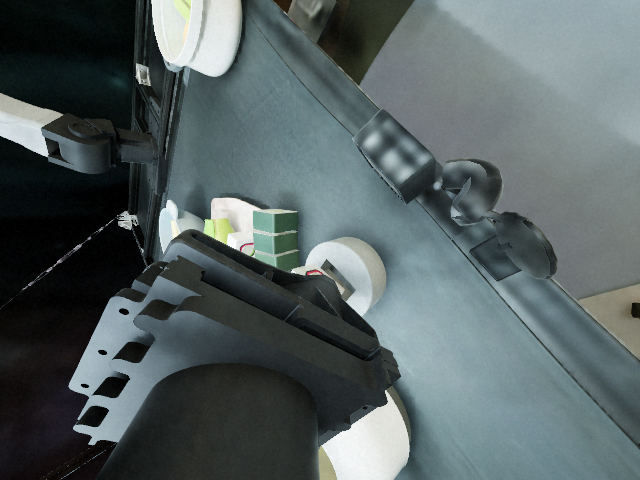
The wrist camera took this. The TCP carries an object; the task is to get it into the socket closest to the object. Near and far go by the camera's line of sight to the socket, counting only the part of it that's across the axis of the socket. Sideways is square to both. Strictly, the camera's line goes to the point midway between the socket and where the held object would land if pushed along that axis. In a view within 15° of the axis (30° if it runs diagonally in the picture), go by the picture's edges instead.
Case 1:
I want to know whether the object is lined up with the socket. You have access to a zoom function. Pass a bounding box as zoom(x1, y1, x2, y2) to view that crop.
zoom(290, 240, 390, 340)
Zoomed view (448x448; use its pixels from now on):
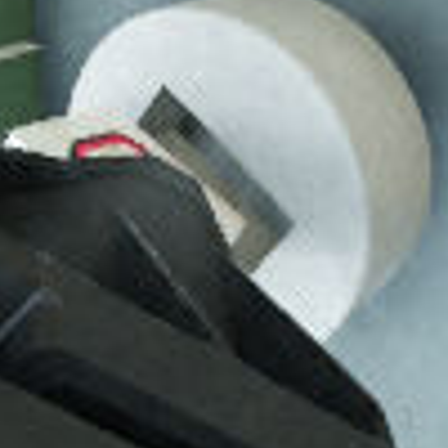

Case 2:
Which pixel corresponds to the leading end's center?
[149, 201]

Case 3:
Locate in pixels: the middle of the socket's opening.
[199, 187]

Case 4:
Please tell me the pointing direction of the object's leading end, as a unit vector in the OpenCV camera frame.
[0.43, -0.02, 0.90]

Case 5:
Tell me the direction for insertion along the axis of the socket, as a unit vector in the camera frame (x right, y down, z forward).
[0.62, -0.16, 0.76]

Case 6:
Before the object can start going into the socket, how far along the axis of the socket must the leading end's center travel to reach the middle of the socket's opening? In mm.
6.6 mm

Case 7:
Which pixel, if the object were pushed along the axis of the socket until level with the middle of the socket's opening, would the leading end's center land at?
[168, 190]

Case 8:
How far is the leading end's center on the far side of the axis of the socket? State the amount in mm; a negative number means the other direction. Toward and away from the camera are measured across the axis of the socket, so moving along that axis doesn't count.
7.7

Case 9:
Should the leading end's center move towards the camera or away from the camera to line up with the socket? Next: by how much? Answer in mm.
towards, 7.7 mm

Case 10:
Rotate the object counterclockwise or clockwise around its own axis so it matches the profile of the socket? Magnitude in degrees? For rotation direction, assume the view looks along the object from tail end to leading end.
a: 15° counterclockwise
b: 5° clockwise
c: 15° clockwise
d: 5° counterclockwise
b

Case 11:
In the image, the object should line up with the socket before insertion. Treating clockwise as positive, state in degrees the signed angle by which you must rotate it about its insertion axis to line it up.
+5°

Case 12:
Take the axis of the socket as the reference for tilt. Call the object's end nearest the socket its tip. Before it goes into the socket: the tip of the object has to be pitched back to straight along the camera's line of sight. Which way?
Toward the lens

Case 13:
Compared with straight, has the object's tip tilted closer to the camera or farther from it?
Farther from the camera.

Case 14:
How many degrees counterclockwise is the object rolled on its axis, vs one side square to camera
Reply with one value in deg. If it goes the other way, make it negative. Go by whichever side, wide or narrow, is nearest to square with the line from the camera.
25

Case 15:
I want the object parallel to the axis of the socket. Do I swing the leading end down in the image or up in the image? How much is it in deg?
0°

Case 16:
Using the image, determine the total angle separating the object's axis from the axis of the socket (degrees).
16°
